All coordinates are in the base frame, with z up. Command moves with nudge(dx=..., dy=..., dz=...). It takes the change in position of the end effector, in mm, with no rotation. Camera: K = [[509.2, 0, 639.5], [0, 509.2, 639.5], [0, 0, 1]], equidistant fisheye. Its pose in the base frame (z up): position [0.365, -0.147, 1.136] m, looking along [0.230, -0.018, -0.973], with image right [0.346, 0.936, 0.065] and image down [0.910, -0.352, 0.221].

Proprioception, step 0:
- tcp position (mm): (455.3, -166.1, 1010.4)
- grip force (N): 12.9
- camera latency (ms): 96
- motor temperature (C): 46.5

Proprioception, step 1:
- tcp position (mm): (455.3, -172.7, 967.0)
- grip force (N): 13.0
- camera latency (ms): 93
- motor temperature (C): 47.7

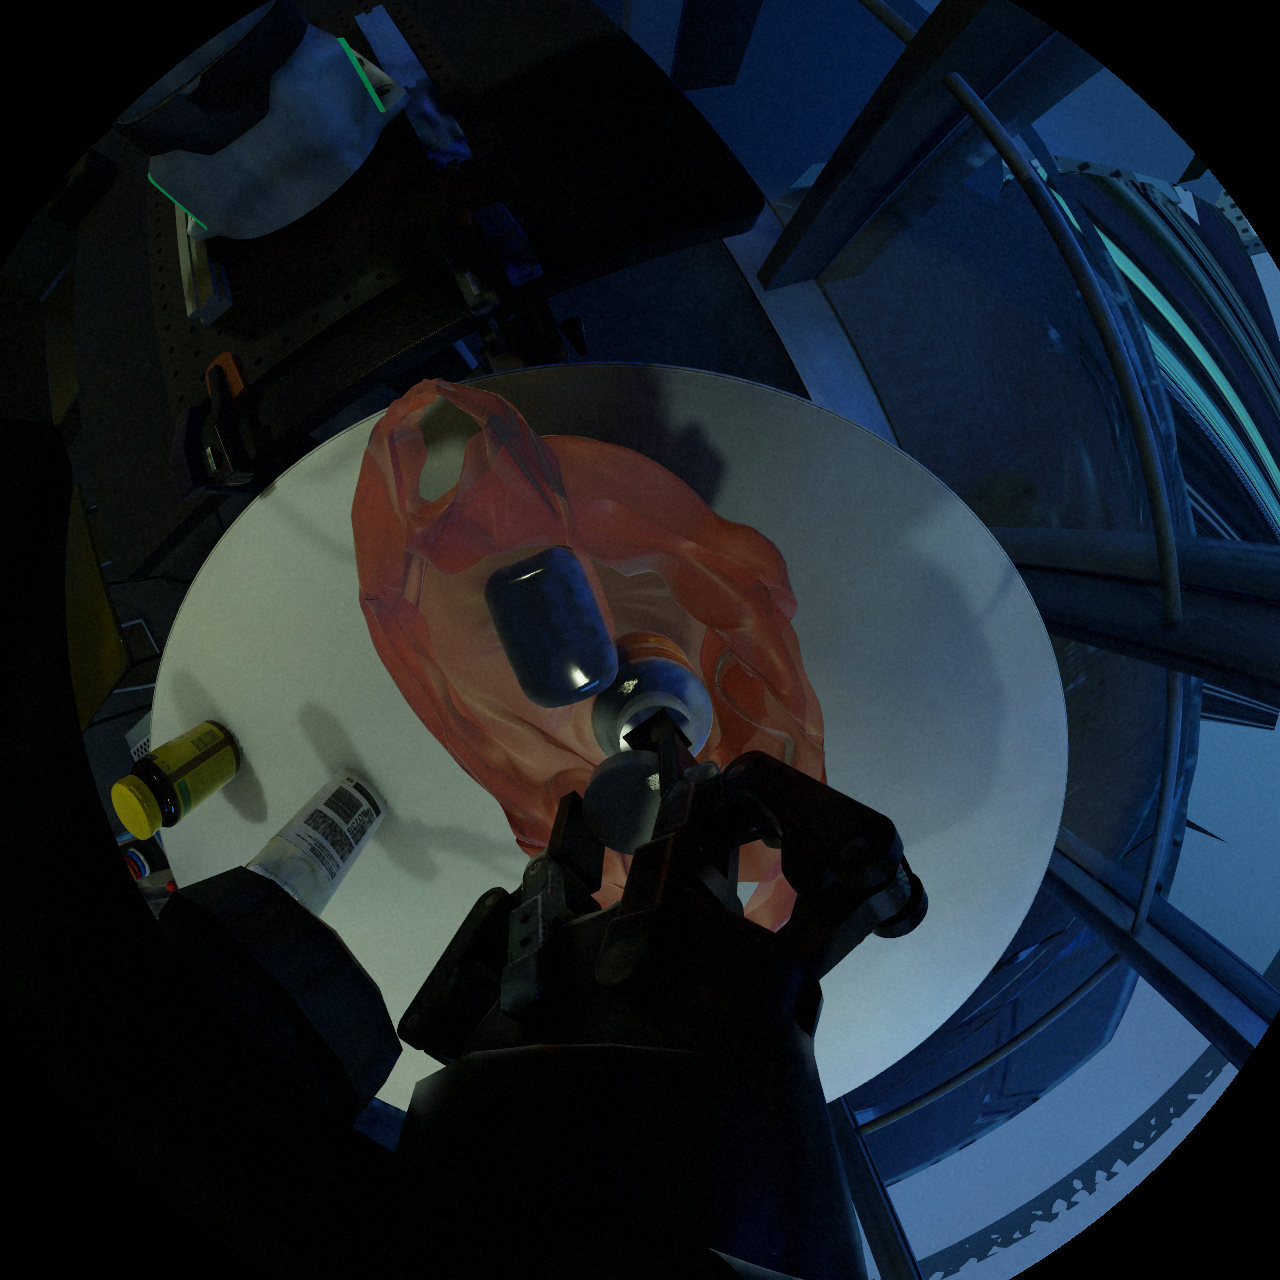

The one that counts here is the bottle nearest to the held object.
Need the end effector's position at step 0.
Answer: (455.3, -166.1, 1010.4)

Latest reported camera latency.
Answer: 93 ms

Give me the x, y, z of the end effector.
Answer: (455.3, -172.7, 967.0)
